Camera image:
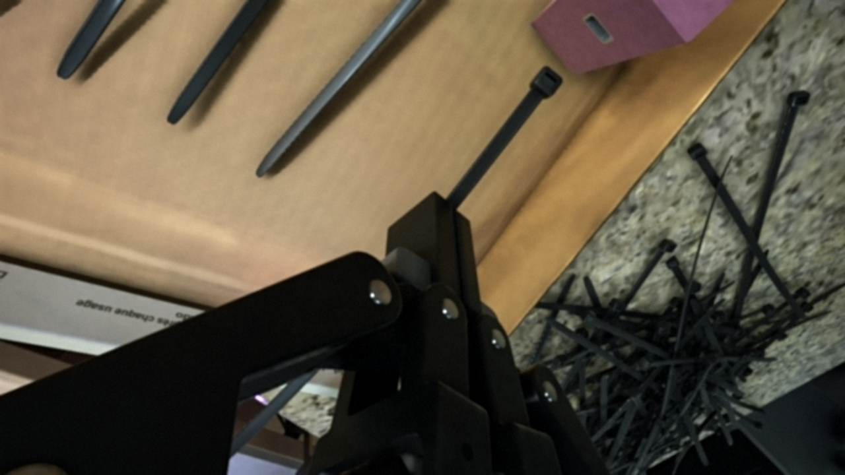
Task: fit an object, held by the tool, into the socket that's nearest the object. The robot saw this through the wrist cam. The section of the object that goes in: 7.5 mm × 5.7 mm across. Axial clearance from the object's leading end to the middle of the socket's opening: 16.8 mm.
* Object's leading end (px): [553, 73]
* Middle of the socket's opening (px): [597, 29]
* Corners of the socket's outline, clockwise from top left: [584, 20], [592, 14], [612, 38], [602, 42]
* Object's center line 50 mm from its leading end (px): [441, 204]
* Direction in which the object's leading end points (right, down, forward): [0.64, -0.75, -0.16]
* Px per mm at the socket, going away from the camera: 1.5
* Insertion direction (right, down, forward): [0.70, -0.68, -0.22]
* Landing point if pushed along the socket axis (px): [599, 27]
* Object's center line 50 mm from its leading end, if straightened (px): [432, 194]
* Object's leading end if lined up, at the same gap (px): [552, 74]
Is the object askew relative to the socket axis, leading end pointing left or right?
Left
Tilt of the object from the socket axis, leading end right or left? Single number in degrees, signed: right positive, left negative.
-5
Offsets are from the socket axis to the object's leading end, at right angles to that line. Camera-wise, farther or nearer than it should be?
Nearer
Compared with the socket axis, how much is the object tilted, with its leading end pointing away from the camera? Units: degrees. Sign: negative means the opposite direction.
+4
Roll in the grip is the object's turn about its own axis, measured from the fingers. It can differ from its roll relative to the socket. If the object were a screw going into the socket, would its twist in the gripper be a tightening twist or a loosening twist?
It would be a loosening twist of 23 degrees.
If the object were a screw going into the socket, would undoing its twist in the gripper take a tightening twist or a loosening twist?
It would take a tightening twist of 23 degrees.
